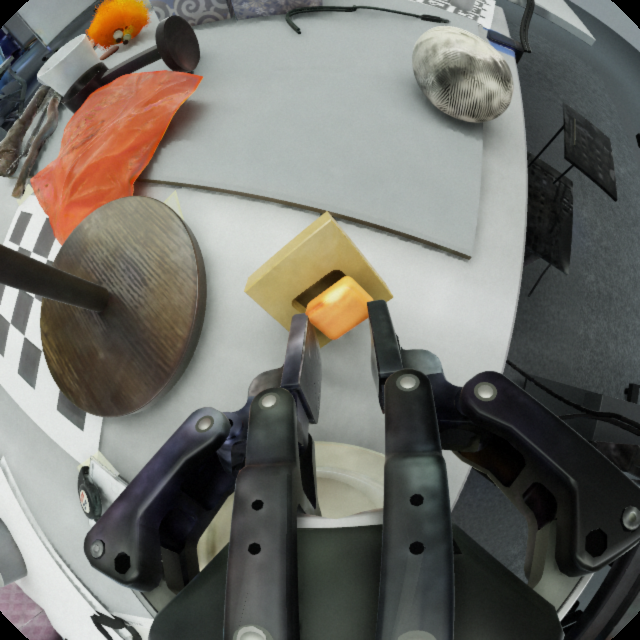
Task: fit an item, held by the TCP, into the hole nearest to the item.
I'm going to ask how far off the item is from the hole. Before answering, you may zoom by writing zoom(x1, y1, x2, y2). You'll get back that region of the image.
zoom(240, 210, 430, 400)
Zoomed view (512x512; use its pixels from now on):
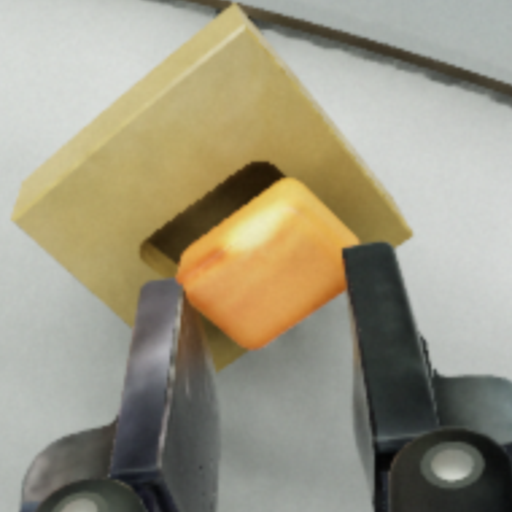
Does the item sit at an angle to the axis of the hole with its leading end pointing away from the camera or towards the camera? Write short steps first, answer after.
If it were straight, the item would be seen about 31° from end-on
It's seen about 22° from end-on
Its tail end leans 31 - 22 = 9° towards the camera, so its leading end points away from the camera
So: away
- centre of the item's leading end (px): x=268, y=246
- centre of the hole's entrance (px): x=239, y=242
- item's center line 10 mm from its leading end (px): x=272, y=273
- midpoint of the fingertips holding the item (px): x=280, y=319
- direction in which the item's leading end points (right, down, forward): [0.01, -0.43, 0.90]
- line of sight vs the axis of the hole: 30 degrees
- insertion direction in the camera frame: [-0.08, -0.55, 0.83]
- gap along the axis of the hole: 3.1 mm
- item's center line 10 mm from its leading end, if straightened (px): x=278, y=282
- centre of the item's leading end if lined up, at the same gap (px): x=241, y=252
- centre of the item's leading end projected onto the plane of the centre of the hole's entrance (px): x=265, y=235
